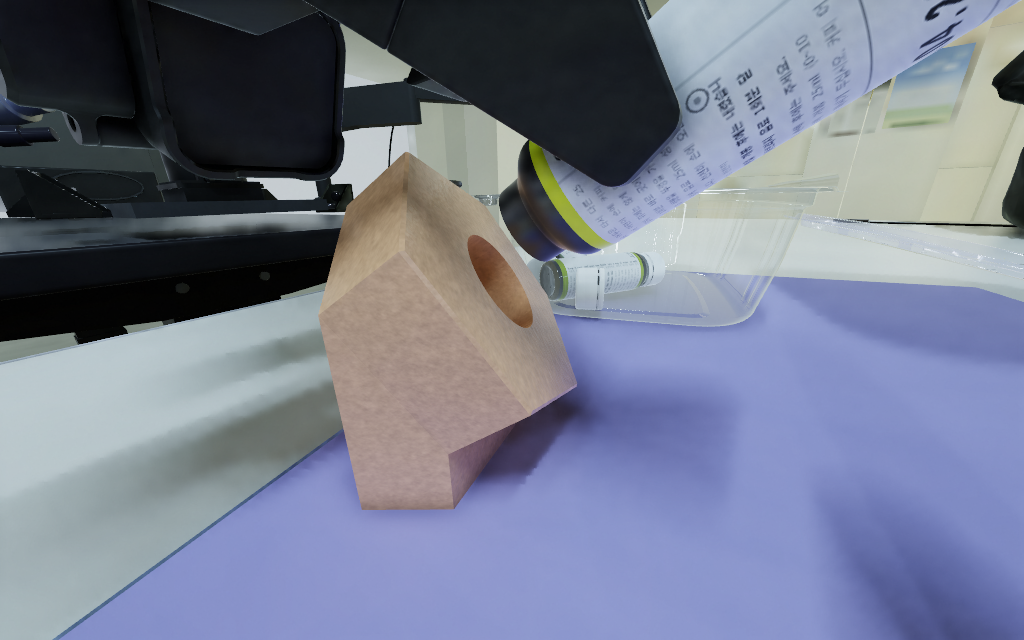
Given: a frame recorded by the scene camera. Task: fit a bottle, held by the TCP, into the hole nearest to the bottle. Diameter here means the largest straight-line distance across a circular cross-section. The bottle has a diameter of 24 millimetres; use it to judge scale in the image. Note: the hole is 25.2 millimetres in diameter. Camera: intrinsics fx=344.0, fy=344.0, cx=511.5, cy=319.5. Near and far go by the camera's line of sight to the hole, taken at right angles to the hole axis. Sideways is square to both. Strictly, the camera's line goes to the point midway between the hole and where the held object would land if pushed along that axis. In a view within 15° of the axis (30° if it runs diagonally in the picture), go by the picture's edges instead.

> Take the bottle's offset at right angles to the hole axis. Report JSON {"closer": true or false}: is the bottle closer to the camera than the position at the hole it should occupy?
{"closer": true}
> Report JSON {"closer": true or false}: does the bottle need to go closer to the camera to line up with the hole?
{"closer": false}
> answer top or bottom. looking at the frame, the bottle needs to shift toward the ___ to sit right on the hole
bottom
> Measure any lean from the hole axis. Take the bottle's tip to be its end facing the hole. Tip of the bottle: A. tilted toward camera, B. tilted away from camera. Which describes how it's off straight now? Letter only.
B
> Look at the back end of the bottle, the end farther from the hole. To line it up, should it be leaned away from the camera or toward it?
Away
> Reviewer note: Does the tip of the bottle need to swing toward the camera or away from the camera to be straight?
The tip needs to swing 16° toward the camera.
